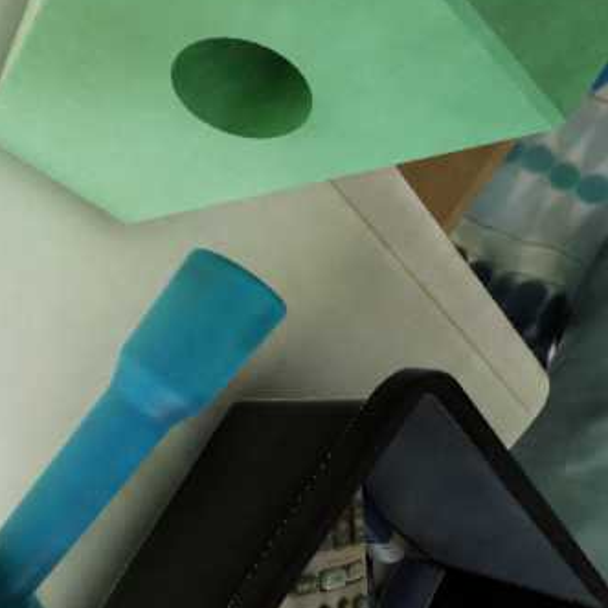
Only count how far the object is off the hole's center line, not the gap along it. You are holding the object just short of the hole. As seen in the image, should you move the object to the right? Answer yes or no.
No
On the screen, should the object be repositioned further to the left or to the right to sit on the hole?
It should be repositioned further to the left.
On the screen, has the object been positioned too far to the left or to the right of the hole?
It has been positioned too far to the right.
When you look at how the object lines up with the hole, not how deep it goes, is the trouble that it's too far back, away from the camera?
No
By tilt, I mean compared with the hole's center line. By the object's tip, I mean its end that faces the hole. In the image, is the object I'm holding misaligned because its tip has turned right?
Yes
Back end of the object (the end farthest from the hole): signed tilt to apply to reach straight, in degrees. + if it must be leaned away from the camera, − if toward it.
-4.3°
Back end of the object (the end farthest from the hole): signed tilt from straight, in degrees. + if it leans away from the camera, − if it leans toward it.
4.3°
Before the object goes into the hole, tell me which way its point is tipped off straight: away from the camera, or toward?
Toward
